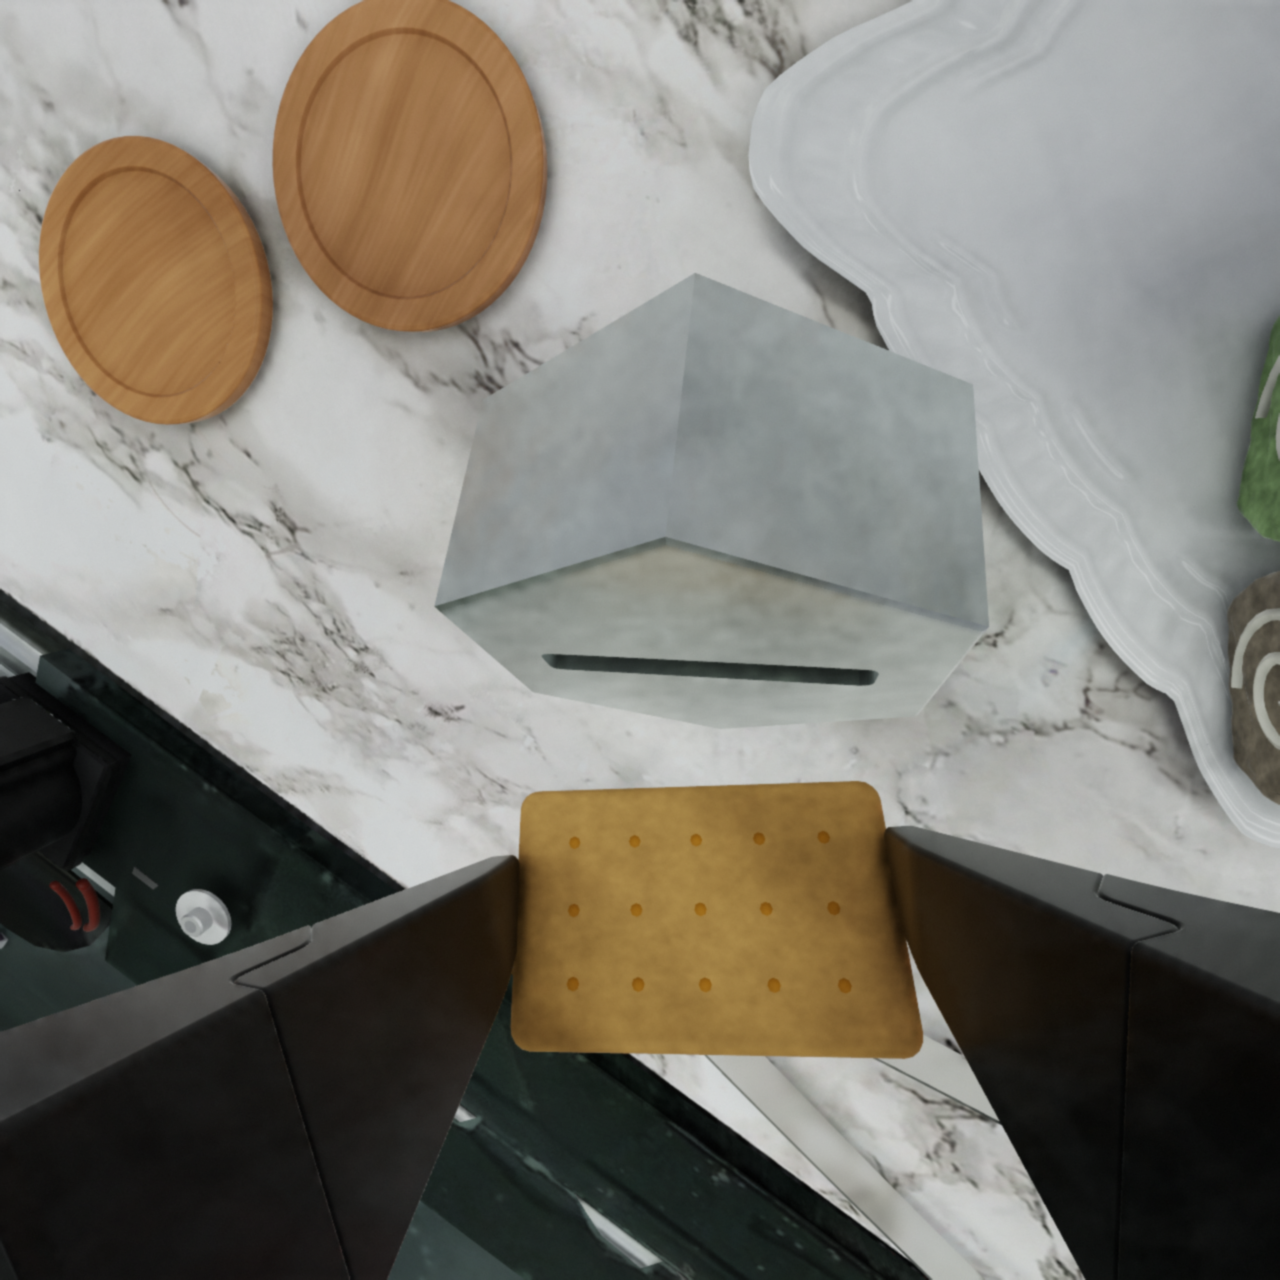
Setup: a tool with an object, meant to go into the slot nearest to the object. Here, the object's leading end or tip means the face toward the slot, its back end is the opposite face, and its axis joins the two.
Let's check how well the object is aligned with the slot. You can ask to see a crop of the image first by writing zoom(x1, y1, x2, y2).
zoom(320, 410, 1060, 1150)
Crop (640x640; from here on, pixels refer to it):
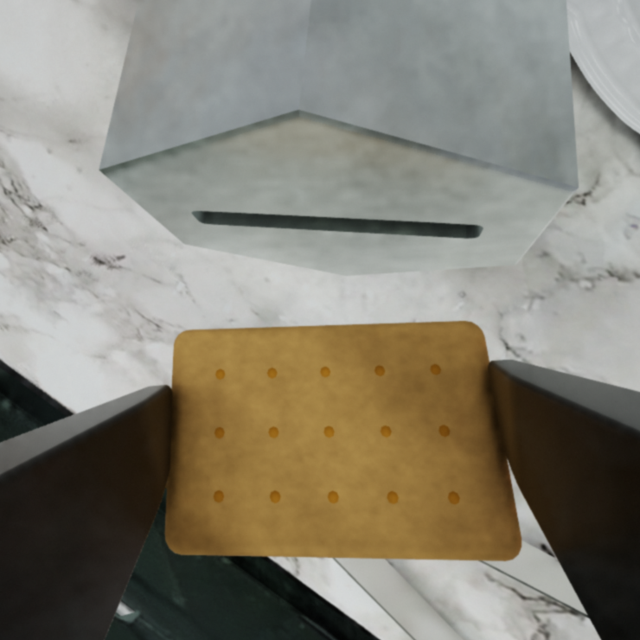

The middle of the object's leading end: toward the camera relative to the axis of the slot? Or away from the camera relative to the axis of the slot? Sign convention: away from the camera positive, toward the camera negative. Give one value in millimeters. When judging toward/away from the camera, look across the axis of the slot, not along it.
-2.5

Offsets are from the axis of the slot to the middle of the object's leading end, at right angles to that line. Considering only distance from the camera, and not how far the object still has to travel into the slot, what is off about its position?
It is too close to the camera

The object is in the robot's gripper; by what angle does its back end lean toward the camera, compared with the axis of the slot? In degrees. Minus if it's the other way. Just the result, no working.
5

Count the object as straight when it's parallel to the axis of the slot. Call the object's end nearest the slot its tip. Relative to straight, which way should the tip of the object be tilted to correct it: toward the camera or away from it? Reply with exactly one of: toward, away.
toward

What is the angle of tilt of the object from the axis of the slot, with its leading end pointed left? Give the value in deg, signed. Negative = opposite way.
7

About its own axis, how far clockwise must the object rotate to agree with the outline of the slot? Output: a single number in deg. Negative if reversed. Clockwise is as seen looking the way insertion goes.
-2

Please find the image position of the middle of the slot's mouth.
(330, 224)

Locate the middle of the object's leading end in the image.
(323, 327)

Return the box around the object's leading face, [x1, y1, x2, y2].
[174, 318, 480, 336]

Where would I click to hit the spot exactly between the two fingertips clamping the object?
(332, 391)

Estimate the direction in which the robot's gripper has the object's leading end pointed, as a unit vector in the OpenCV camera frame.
[0.00, -0.91, 0.42]

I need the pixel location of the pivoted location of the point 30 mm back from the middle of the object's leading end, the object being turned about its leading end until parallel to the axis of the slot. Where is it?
(309, 502)

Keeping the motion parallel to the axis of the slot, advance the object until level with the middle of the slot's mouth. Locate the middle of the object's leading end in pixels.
(332, 220)
